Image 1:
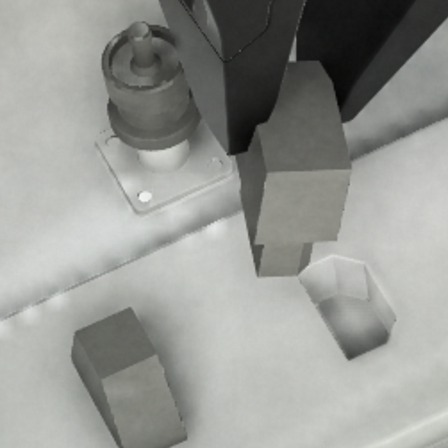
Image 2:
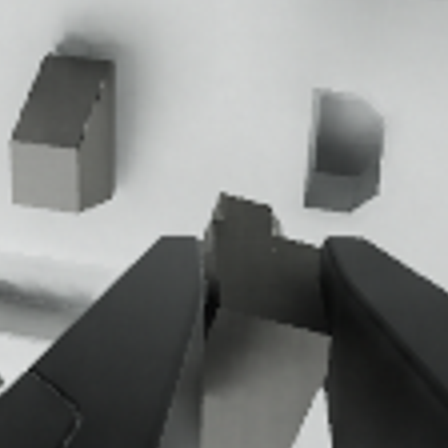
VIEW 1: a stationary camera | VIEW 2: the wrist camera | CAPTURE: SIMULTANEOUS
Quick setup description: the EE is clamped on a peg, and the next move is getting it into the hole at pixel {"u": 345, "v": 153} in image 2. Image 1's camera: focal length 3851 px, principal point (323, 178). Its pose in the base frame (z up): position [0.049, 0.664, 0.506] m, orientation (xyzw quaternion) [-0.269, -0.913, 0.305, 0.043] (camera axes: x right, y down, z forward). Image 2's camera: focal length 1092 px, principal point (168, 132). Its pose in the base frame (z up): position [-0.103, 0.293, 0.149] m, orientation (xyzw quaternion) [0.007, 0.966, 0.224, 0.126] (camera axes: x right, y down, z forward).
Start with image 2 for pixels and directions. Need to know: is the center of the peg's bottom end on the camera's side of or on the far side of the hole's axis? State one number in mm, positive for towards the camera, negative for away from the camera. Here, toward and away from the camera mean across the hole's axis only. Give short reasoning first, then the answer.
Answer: Image 2: leading end at (230, 258), hole at (345, 153)
Image 1: leading end at (275, 233), hole at (350, 301)
Let g be the gap along the axis, d the offset away from image 2's camera, and s the offset to the right in image 2
s ≈ -10.2 mm
In image 2 it looks 15.0 mm out along the axis: 0.46 g + 0.88 d + 0.06 s = 15.0
In image 1 it looks 11.6 mm out along the axis: 0.56 g - 0.82 d + 0.14 s = 11.6
Solving: g = 27.9 mm, d = 3.2 mm
Answer: -3.2

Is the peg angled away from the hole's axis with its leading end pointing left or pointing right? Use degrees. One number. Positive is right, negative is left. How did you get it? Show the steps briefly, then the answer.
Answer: Leading end at (230, 258)
20 mm back along its center line: (240, 368)
If it were straight, that would be at (193, 363)
The difference has a component of 47.0 px right
At about 9.88 px/mm, that's 47.0 / 9.88 = 4.8 mm
Its tail end leans asin(4.8 / 20) = 14° that way, so its leading end points left
Answer: -14
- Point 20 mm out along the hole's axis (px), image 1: (340, 227)
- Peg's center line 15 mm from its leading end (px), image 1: (288, 166)
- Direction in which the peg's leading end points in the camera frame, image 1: [-0.13, 0.66, 0.74]
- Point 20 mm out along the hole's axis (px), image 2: (329, 228)
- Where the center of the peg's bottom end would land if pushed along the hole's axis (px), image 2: (268, 152)
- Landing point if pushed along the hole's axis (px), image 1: (292, 336)
